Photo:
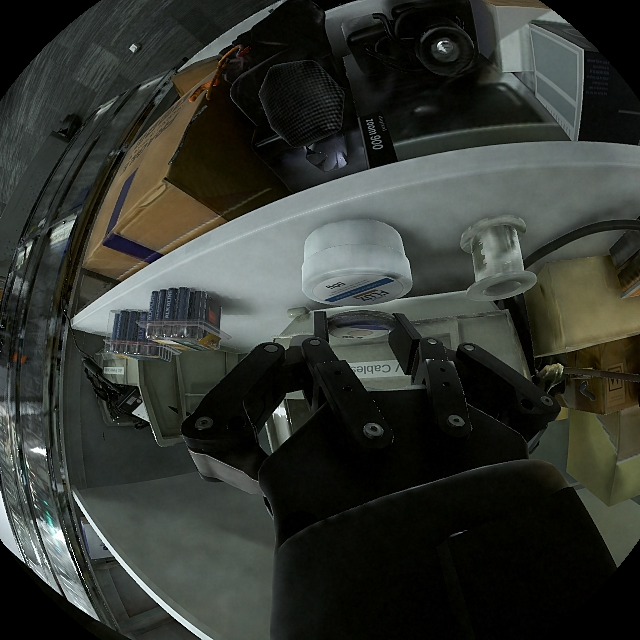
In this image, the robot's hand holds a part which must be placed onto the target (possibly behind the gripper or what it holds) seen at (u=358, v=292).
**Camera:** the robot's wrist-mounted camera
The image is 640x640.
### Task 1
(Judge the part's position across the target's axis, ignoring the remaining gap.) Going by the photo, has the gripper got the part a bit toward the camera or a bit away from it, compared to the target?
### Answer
A bit away from the camera, 20.7 mm.
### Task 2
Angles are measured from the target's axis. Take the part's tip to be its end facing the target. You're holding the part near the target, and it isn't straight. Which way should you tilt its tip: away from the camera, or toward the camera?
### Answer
toward
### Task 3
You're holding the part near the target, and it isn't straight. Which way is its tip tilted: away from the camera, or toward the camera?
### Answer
away
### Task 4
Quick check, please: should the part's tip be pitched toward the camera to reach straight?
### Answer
Yes
